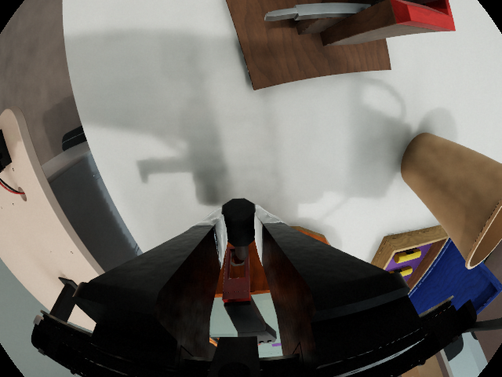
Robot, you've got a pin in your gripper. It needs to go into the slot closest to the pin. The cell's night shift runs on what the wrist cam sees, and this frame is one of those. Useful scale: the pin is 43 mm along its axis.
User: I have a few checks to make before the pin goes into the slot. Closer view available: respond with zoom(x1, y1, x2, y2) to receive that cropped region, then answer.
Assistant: zoom(180, 210, 280, 310)
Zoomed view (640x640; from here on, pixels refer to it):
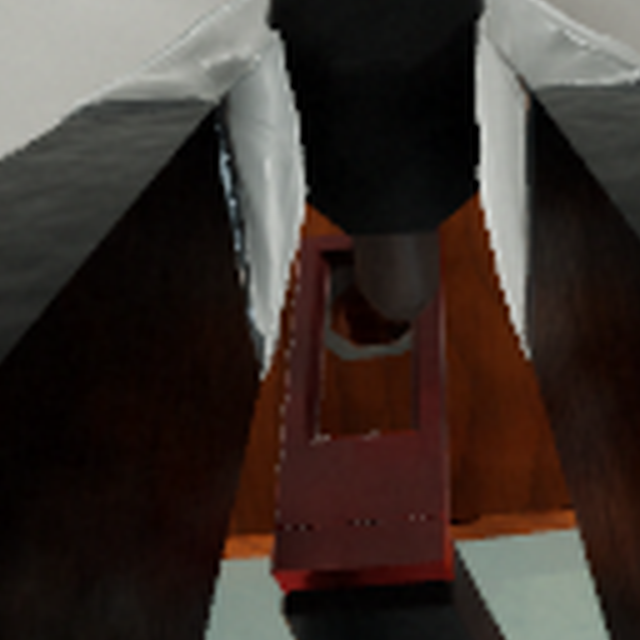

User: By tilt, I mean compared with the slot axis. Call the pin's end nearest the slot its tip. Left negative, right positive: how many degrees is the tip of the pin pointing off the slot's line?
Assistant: -7.3°

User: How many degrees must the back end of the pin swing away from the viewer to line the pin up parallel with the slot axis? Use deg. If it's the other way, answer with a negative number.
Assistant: 8.7

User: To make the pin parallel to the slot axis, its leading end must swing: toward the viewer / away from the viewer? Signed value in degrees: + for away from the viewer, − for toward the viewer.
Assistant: -8.7
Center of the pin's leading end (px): (401, 302)
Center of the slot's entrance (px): (365, 336)
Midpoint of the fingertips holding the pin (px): (383, 9)
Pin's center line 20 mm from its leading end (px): (390, 176)
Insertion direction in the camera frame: [0.19, 0.85, 0.49]
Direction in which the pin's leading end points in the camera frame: [0.02, 0.81, 0.59]
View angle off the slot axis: 41.6 deg
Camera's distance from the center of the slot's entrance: 13.6 cm
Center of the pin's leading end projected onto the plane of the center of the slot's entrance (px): (410, 326)
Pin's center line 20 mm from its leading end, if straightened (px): (355, 161)
